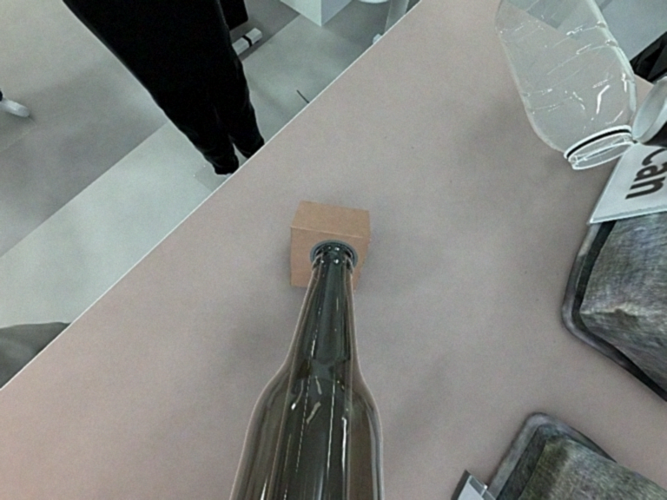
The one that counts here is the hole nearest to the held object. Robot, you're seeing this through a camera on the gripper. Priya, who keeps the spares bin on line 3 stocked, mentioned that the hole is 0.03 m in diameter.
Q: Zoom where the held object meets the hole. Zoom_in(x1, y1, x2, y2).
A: zoom_in(240, 180, 460, 400)
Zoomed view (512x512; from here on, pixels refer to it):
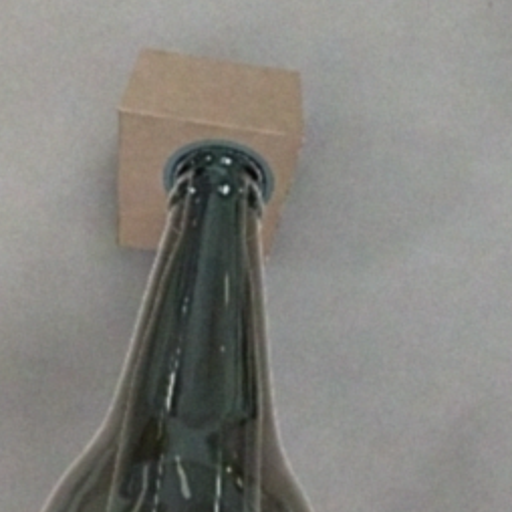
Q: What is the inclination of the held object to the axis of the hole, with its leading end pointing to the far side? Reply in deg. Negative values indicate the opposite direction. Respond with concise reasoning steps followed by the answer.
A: If it were straight, the held object would be seen about 43° from end-on
It's seen about 48° from end-on
Its tail end leans 48 - 43 = 5° to the far side, so its leading end points to the near side
Answer: -5
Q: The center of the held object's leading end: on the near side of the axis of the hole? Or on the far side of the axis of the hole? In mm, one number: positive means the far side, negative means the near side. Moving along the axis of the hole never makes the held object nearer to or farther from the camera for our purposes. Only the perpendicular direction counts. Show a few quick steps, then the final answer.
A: Leading end at [218, 177], hole at [218, 183]
Gap along the axis ≈ 4.4 mm
Pushed straight in, it lands at [219, 167]
Its miss has a component of 15.9 px to the near side
Scale that way ≈ 2.41 px/mm
Offset = 15.9 / 2.41 = 6.6 mm
Answer: -6.6
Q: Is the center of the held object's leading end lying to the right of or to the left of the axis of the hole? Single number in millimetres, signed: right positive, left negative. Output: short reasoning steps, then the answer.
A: Leading end at [218, 177], hole at [218, 183]
Gap along the axis ≈ 4.4 mm
Pushed straight in, it lands at [219, 167]
Its miss has a component of 0.2 px right
Scale that way ≈ 3.28 px/mm
Offset = 0.2 / 3.28 = 0.1 mm
Answer: +0.1
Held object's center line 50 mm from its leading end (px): [202, 337]
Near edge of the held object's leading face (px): [222, 146]
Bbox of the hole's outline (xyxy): [170, 145, 266, 216]
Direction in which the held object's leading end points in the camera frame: [0.08, -0.72, 0.69]
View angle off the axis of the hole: 43 deg
